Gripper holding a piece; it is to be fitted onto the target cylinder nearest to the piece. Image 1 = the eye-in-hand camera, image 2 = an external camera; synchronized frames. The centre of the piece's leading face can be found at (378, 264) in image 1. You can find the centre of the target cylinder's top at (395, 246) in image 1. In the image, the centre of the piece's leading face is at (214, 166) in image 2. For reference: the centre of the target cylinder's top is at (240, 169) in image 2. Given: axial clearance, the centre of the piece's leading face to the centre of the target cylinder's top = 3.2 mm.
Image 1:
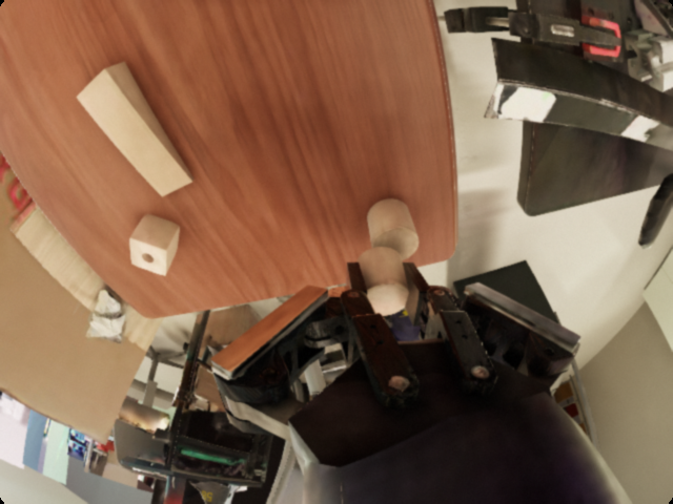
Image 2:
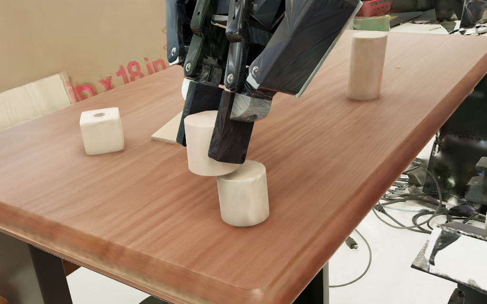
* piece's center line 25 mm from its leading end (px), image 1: (384, 295)
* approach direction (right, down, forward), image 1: [-0.03, -0.70, 0.71]
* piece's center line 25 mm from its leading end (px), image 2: (211, 125)
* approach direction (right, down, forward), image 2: [0.07, 0.92, 0.39]
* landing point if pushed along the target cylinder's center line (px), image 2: (214, 171)
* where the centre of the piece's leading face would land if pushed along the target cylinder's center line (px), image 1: (378, 260)
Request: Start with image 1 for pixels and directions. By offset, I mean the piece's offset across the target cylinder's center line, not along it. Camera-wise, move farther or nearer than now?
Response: Nearer
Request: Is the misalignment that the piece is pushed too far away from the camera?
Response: Yes
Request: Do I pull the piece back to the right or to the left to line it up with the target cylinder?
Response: right
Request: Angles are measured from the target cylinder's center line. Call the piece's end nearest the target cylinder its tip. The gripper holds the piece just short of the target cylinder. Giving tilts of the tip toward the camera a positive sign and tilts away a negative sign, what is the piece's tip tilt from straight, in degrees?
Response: -3°
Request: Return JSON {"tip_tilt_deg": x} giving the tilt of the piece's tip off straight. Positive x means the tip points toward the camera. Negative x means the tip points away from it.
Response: {"tip_tilt_deg": -3}
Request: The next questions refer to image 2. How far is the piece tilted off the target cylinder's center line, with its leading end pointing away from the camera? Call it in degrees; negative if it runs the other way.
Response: -2
